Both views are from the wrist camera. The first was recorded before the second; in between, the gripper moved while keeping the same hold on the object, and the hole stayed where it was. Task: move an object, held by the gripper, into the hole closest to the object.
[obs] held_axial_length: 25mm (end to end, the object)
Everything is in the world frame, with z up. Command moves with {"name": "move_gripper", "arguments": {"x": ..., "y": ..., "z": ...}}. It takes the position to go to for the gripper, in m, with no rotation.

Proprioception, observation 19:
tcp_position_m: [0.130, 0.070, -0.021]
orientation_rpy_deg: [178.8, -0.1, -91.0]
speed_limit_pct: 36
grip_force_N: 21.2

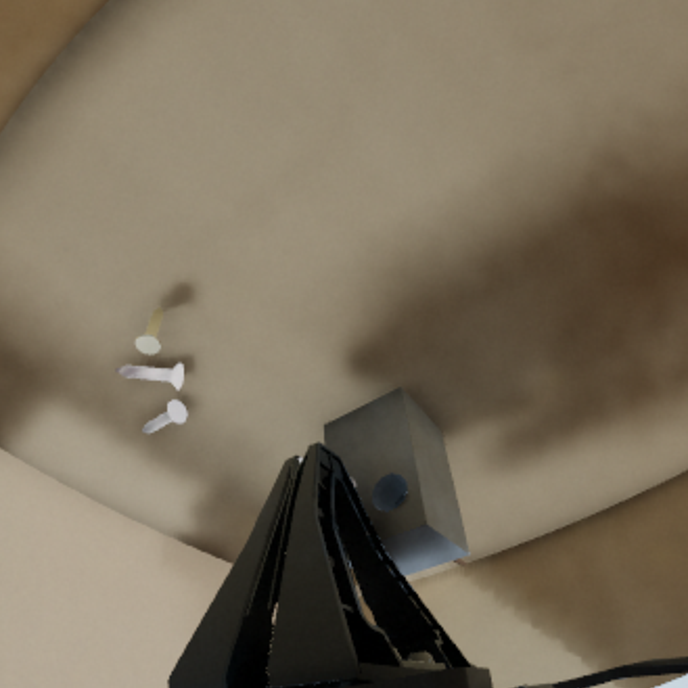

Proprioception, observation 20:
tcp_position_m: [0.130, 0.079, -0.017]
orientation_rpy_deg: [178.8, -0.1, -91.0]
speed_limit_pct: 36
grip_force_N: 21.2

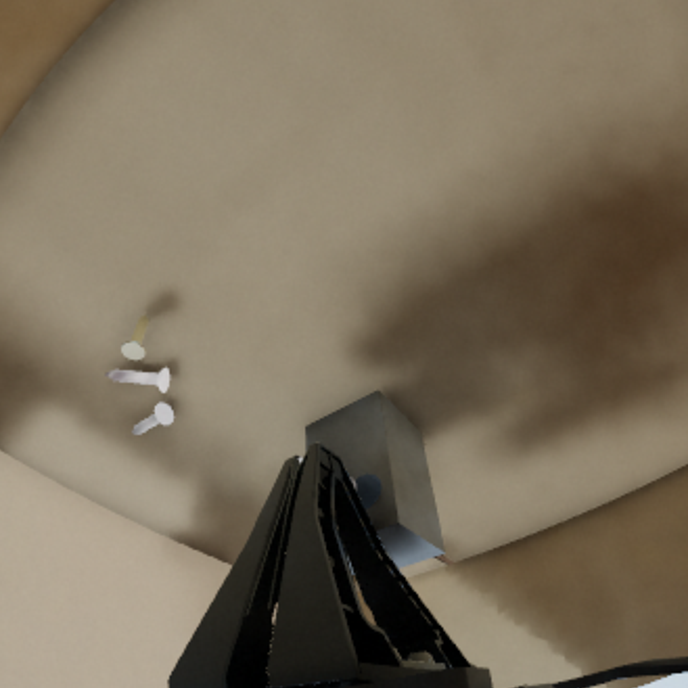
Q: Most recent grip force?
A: 21.2 N
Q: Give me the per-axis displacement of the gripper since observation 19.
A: [0.000, 0.009, 0.004]
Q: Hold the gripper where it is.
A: {"name": "move_gripper", "arguments": {"x": 0.130, "y": 0.079, "z": -0.017}}
